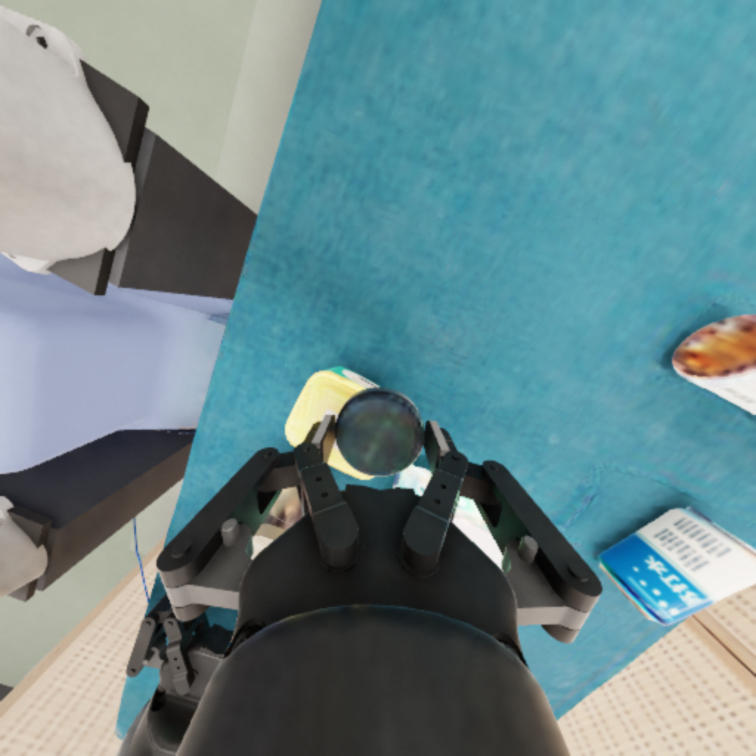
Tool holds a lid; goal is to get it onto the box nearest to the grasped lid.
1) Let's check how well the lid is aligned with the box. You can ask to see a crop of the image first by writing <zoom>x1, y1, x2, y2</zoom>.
<zoom>270, 230, 620, 580</zoom>
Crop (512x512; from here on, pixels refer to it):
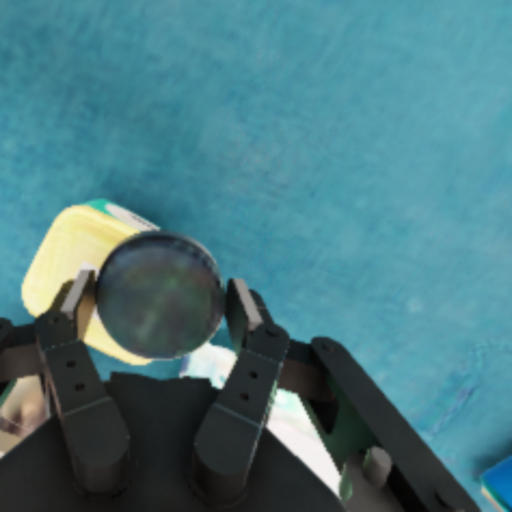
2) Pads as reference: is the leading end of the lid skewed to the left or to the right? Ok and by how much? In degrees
0 deg
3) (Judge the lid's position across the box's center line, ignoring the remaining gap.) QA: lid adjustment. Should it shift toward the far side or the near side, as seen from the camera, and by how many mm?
Far side, 10.7 mm
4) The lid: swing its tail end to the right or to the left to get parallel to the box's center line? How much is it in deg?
0 deg
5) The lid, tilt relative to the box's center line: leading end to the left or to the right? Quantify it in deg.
0 deg
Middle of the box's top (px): [108, 297]
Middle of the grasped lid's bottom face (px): [159, 290]
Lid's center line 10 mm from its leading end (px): [159, 299]
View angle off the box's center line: 30 deg
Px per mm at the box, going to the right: 1.9
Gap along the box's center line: 2.0 mm
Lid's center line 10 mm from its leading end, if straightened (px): [158, 299]
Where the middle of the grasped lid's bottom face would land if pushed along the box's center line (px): [159, 288]
